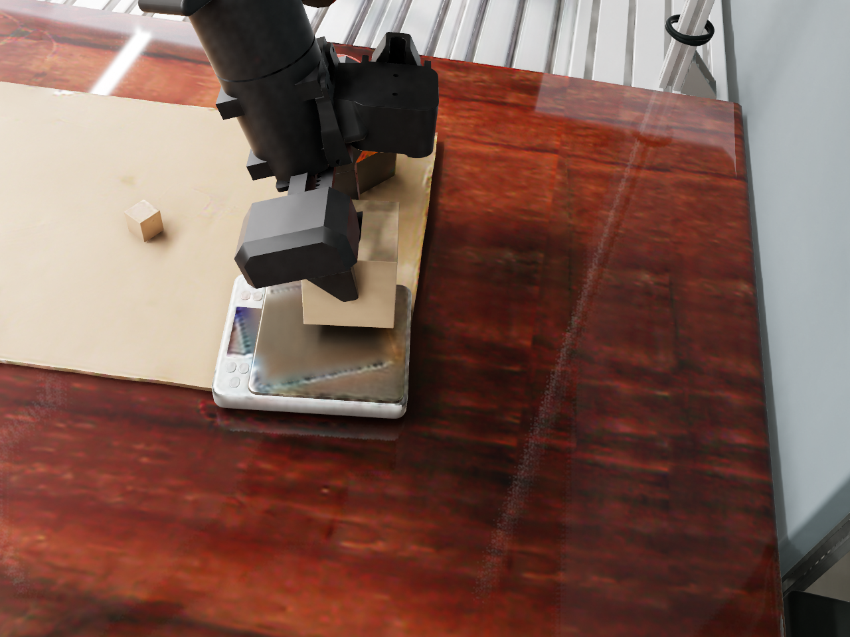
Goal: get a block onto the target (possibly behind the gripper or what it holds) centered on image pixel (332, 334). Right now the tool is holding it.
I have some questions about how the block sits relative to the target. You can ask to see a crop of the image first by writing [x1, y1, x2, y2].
[110, 130, 480, 500]
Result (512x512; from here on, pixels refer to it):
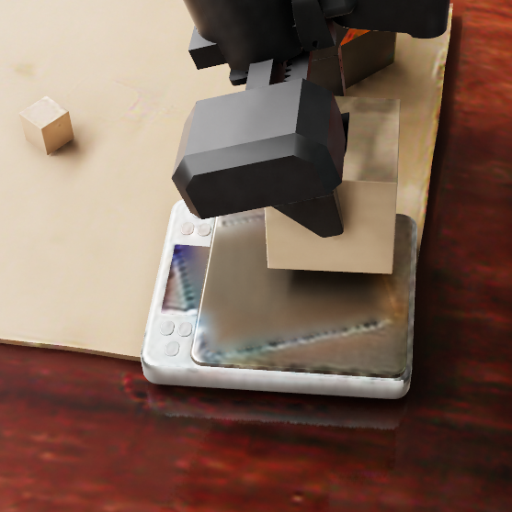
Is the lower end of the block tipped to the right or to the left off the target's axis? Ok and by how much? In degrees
1.0° right
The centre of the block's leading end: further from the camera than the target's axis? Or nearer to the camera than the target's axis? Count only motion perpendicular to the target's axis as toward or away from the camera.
further
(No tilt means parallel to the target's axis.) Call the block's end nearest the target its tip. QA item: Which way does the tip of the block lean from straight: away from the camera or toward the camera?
The tip leans 4.3° toward the camera.
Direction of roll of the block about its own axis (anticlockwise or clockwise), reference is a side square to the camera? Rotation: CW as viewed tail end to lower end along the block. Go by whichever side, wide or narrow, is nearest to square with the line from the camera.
clockwise
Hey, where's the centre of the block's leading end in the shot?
[334, 228]
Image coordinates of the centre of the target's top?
[307, 282]
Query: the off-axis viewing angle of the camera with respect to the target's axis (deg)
38.1
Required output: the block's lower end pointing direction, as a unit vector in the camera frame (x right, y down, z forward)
[-0.07, 0.69, 0.72]
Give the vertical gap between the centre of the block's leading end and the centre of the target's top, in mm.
10
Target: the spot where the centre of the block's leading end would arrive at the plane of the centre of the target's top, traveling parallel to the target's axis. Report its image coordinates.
[333, 241]
